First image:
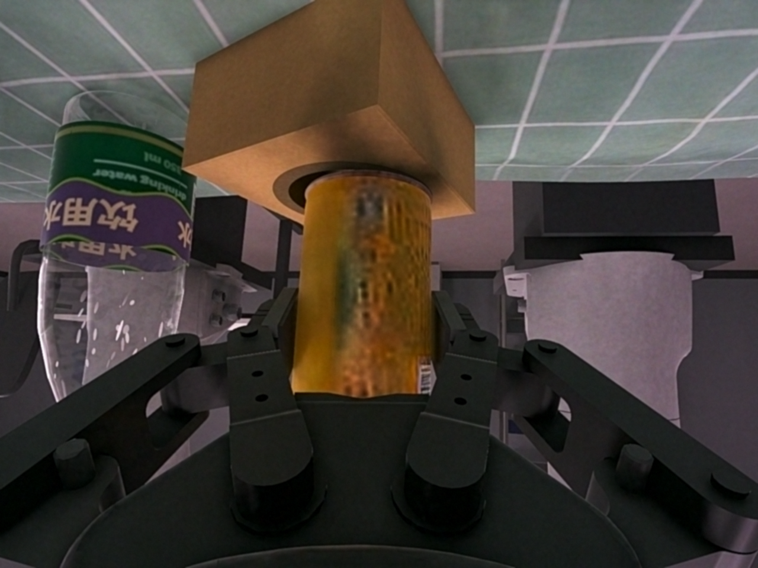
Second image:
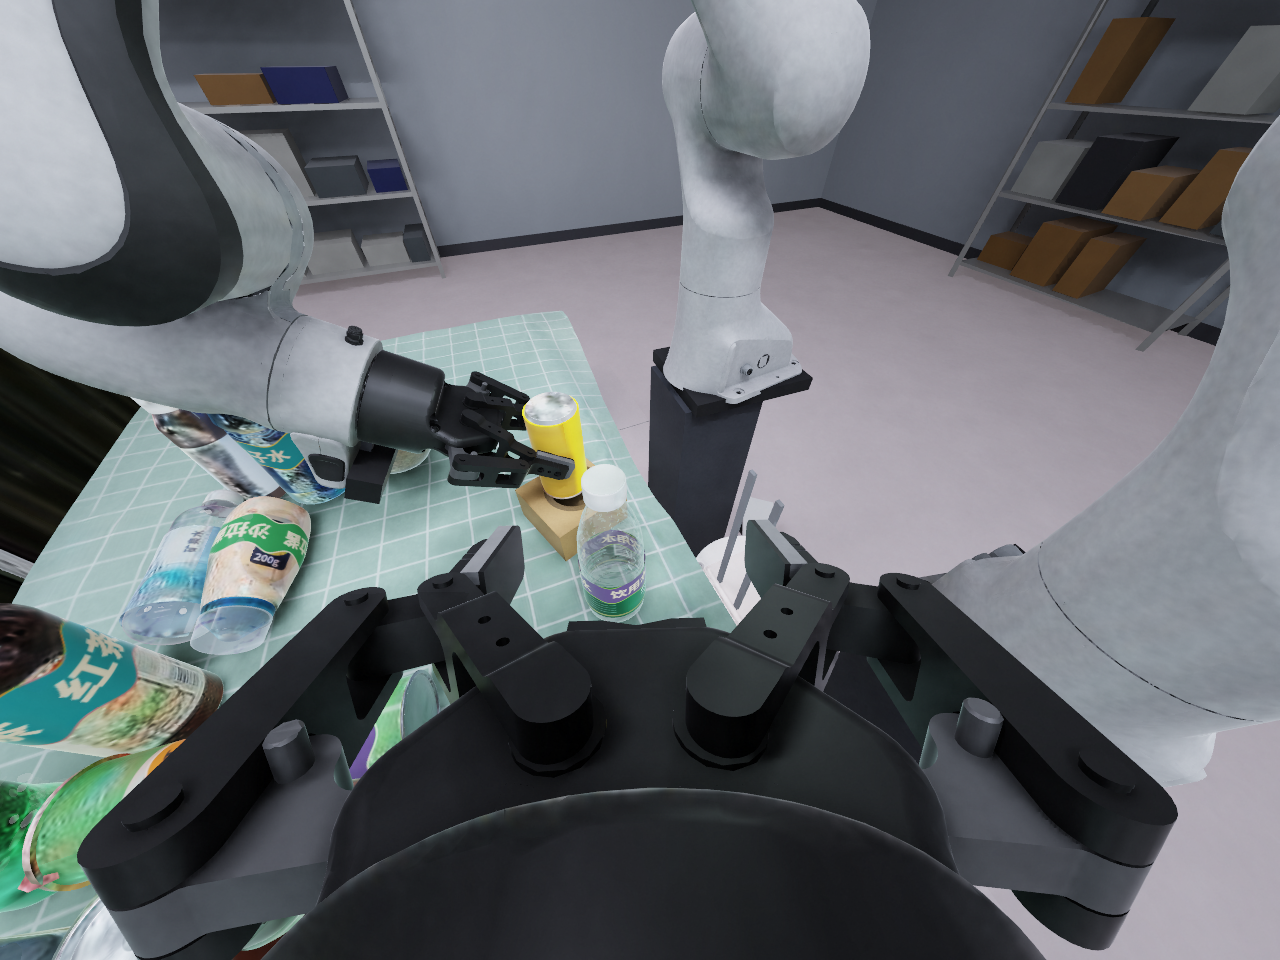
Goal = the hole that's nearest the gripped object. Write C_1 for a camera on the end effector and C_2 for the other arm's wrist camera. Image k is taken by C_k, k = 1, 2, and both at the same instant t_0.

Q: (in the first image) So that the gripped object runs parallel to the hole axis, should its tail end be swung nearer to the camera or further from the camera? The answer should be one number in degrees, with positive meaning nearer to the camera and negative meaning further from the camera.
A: 0
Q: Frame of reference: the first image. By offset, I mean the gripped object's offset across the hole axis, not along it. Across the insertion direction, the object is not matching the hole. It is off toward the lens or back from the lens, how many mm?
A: Toward the lens, 9.3 mm.
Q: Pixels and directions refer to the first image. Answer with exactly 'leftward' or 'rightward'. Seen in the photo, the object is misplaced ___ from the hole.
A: rightward
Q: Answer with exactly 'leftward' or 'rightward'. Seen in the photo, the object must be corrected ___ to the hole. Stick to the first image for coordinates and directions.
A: leftward
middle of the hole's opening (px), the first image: (353, 199)
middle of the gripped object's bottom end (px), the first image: (369, 198)
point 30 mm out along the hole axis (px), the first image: (349, 268)
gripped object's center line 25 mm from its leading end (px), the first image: (366, 259)
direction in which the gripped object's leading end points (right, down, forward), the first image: [0.03, -0.98, 0.18]
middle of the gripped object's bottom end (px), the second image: (565, 481)
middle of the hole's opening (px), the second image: (574, 487)
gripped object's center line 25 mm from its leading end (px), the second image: (562, 465)
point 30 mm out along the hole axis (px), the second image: (571, 467)
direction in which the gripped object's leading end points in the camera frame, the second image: [0.00, 0.68, 0.73]
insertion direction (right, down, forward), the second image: [0.00, 0.67, 0.74]
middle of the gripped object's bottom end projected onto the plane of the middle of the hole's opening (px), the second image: (565, 483)
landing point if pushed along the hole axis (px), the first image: (369, 191)
